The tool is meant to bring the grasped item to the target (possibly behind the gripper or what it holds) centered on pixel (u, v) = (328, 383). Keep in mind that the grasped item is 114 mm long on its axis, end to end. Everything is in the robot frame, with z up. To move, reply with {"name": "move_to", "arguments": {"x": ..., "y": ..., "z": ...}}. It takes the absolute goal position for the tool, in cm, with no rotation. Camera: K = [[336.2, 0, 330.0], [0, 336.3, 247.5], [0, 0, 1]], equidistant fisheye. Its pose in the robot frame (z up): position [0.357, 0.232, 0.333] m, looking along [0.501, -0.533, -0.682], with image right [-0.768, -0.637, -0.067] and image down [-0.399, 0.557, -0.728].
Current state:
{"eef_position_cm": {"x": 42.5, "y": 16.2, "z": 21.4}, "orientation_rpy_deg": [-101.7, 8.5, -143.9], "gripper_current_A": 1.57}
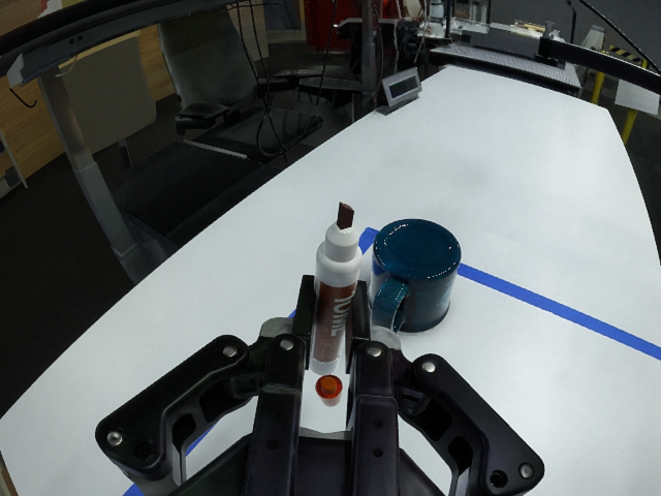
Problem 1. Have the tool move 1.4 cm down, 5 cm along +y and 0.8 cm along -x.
{"name": "move_to", "arguments": {"x": 41.7, "y": 21.2, "z": 20.0}}
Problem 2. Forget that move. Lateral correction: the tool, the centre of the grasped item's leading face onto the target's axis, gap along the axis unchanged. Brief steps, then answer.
Now at {"x": 42.5, "y": 16.2, "z": 21.4}
Move by {"x": 0.1, "y": -0.2, "z": 0.0}
x: 42.5 + 0.1 = 42.6
y: 16.2 - 0.2 = 16.0
z: 21.4 + 0.0 = 21.4
Answer: {"name": "move_to", "arguments": {"x": 42.6, "y": 16.0, "z": 21.4}}
